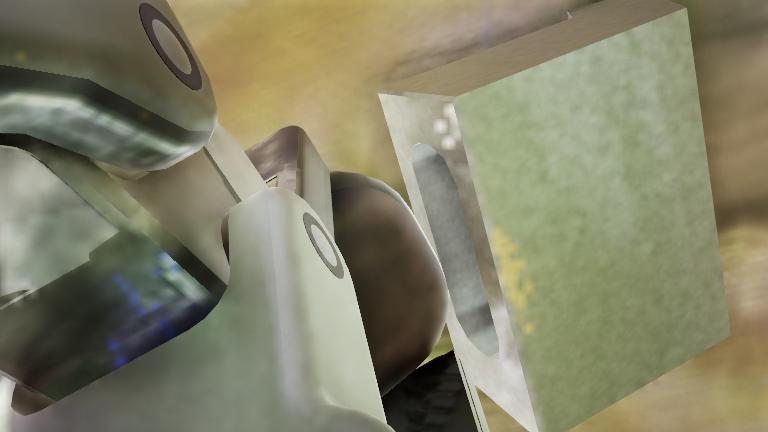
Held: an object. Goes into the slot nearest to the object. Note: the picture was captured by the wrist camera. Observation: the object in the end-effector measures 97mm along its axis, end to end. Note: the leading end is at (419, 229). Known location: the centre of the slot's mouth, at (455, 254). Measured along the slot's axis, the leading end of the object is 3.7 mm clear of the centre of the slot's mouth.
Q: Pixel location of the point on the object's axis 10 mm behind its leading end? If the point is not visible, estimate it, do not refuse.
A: (370, 267)

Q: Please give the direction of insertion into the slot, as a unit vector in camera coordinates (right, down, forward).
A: [0.88, -0.38, 0.28]

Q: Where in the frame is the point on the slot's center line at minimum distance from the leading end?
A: (436, 263)

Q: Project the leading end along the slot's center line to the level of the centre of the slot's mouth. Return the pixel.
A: (438, 221)

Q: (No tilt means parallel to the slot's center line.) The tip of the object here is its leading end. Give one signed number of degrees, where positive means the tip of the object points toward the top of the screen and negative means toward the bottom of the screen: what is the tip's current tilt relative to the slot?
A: 13

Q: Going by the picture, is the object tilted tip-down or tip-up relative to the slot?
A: tip-up

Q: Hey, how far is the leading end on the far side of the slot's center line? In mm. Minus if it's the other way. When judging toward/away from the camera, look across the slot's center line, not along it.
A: +0.6

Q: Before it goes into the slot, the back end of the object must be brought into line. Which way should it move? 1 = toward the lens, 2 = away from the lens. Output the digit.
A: 1

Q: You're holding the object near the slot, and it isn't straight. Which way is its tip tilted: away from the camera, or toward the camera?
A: toward
